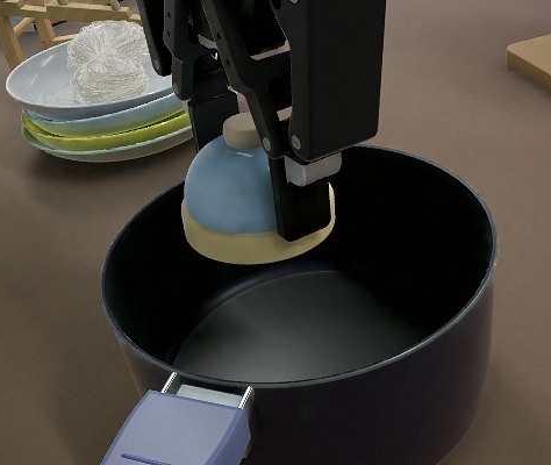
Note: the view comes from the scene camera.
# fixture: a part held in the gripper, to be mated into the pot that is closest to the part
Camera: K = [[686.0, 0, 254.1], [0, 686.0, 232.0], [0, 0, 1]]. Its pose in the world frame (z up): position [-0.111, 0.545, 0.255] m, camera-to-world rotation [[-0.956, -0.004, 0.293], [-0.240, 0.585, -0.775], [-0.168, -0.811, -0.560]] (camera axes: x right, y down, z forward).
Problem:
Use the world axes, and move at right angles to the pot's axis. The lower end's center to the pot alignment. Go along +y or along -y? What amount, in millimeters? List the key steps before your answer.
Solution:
Move right ≈ 12.3 mm, along [-0.95, -0.32, 0.00]
Move farther from the camera ≈ -4.2 mm, along [0.32, -0.95, 0.00]
y: 12.3 × -0.32 + -4.2 × -0.95 = 0.1 mm
=> 0.1 mm +y
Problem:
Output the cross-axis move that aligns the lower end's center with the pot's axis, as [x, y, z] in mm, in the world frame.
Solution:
[-13.0, 0.1, 0.0]
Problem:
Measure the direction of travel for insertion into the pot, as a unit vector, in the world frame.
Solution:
[0.00, 0.00, -1.00]
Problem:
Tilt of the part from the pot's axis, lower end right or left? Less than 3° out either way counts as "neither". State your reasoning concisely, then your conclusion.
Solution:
Lower end at (259, 222)
30 mm back along its center line: (252, 160)
If it were straight, that would be at (247, 162)
The difference has a component of 5.1 px right
At about 2.44 px/mm, that's 5.1 / 2.44 = 2.1 mm
Its upper end leans asin(2.1 / 30) = 4° that way, so its lower end points left
=> left
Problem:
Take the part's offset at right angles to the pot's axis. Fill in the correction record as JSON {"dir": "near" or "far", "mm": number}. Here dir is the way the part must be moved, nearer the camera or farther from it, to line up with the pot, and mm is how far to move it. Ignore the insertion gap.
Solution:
{"dir": "near", "mm": 4.2}
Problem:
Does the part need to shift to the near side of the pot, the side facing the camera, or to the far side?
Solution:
near
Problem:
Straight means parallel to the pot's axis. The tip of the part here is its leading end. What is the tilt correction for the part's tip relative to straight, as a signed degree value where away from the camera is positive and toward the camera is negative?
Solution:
+3°
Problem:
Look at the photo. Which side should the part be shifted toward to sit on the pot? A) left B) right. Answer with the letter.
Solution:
B
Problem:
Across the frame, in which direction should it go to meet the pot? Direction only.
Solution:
right
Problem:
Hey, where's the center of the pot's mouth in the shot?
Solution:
(291, 238)
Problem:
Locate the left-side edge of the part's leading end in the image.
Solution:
(185, 231)
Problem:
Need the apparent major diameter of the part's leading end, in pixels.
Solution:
150
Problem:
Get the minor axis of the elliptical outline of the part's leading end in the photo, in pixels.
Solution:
77
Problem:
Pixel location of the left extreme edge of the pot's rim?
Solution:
(105, 272)
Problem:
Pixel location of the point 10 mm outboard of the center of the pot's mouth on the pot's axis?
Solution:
(288, 219)
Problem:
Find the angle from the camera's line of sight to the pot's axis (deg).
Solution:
55
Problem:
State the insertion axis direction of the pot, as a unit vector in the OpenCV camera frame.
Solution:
[0.17, 0.81, 0.56]
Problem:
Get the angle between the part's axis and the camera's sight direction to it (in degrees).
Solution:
59
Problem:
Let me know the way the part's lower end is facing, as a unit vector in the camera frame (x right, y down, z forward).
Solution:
[0.10, 0.85, 0.52]
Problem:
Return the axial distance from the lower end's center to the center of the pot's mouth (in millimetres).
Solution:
8.3
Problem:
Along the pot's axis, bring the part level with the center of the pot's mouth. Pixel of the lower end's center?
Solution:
(262, 238)
